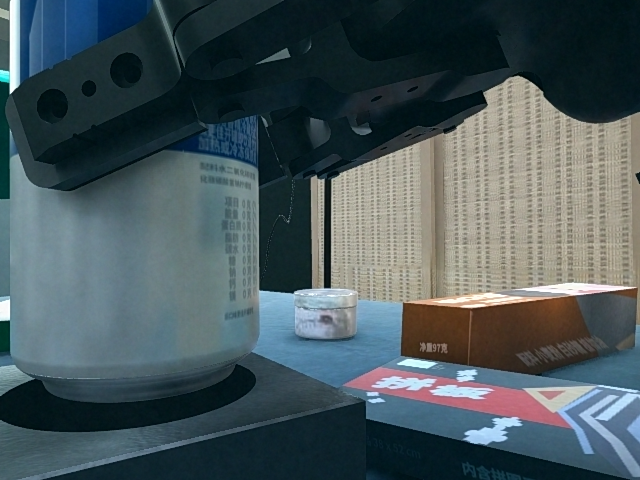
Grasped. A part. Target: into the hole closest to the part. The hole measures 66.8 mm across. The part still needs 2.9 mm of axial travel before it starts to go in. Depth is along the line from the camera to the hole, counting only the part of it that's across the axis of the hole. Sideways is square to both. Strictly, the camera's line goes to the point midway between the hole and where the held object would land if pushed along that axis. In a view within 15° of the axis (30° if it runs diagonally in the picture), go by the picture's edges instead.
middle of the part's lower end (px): (145, 375)
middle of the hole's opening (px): (136, 385)
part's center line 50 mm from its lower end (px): (144, 197)
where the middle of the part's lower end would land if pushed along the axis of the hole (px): (145, 385)

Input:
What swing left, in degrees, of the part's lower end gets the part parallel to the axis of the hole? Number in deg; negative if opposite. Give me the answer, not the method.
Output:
0

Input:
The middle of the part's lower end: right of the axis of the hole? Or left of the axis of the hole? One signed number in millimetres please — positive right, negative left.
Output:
+2.4

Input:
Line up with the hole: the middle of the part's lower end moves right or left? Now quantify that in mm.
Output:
left, 2.4 mm
